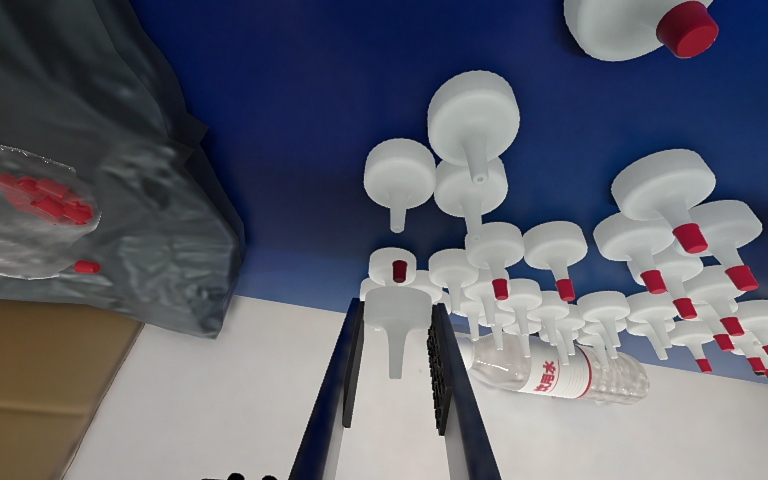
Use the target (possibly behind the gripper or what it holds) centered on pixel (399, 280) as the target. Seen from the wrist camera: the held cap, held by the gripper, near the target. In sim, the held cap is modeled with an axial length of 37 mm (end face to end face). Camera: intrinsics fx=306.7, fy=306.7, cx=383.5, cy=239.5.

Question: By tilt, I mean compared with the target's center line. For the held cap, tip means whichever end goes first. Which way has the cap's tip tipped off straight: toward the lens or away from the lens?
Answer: Toward the lens, by 6°.

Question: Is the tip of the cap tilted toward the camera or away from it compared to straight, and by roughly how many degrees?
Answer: Toward the camera, 6°

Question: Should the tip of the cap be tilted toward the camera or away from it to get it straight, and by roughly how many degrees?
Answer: Away from the camera, 6°
